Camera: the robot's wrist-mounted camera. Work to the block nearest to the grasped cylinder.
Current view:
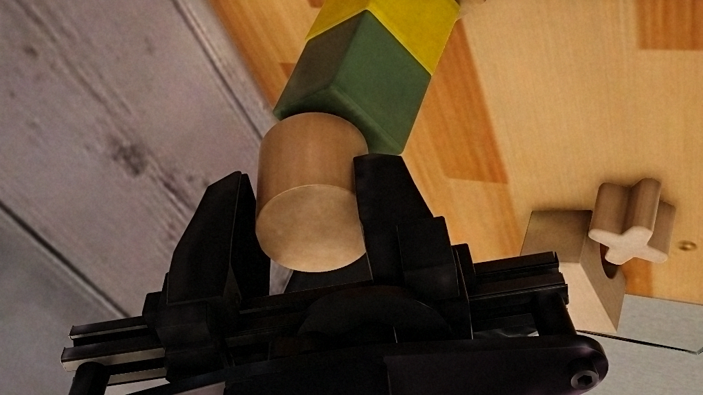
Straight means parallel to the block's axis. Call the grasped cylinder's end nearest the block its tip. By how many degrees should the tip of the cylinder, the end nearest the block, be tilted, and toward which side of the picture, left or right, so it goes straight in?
17° to the right
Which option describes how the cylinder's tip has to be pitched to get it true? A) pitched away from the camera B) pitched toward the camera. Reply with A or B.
B
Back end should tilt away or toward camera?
away
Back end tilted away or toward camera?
toward
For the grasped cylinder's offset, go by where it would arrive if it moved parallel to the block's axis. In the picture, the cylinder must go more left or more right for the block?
More right
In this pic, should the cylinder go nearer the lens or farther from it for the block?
Nearer
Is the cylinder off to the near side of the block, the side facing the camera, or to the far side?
far
